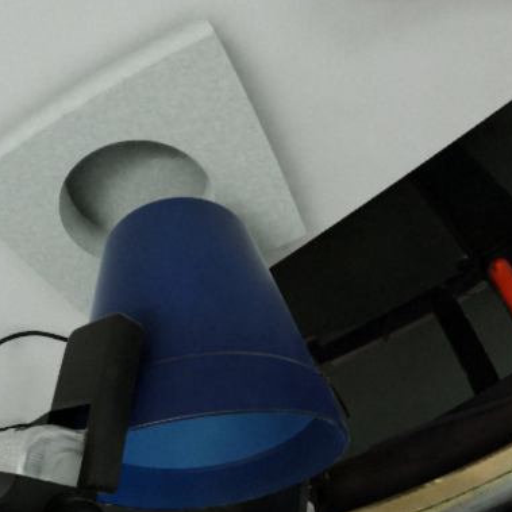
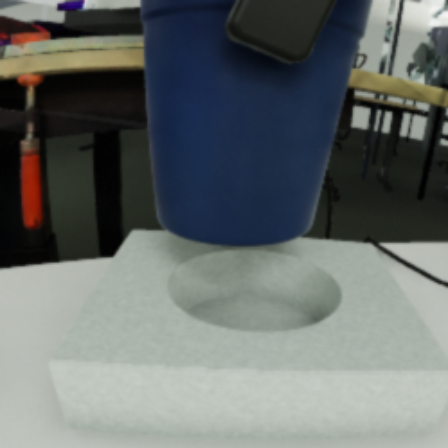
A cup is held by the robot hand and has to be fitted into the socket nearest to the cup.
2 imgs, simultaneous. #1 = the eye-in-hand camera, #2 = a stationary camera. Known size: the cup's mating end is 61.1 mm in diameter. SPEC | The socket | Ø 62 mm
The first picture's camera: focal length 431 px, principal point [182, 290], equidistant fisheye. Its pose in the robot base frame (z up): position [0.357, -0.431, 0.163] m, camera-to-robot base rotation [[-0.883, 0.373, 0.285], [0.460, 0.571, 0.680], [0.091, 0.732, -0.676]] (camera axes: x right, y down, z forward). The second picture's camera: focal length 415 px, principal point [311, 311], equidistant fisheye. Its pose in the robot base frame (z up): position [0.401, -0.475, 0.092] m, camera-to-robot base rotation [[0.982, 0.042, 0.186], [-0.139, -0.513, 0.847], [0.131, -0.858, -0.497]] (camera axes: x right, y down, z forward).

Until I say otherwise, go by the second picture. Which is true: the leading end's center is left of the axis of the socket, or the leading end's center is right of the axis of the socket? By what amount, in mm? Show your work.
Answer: Leading end at [234, 220], socket at [254, 283]
Gap along the axis ≈ 17.8 mm
Pushed straight in, it lands at [232, 264]
Its miss has a component of 23.8 px left
Scale that way ≈ 2.7 px/mm
Offset = 23.8 / 2.7 = 8.8 mm
So: 8.8 mm left
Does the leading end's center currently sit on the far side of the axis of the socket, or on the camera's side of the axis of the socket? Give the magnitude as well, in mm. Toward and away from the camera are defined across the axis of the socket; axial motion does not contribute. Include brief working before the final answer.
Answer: The second picture: leading end at [234, 220], socket at [254, 283]
The first picture: leading end at [177, 255], socket at [137, 209]
Let g be the gap along the axis, d the offset away from the second picture's camera, and s the offset to the right in the second picture
s ≈ -8.8 mm
In the second picture it looks 22.6 mm out along the axis: 0.89 g + 0.45 d + 0.02 s = 22.6
In the first picture it looks 15.1 mm across the axis (right is positive): 0.49 d - 0.87 s = 15.1
Solving: g = 17.9 mm, d = 15.2 mm
So: 15.2 mm to the far side
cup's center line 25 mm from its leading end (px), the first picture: [184, 305]
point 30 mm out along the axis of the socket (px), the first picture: [138, 261]
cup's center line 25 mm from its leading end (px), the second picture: [239, 153]
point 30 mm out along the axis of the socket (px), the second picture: [261, 201]
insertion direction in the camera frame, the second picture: [-0.13, 0.86, 0.50]
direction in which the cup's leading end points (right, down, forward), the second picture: [-0.12, 0.86, 0.50]
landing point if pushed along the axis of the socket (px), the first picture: [174, 226]
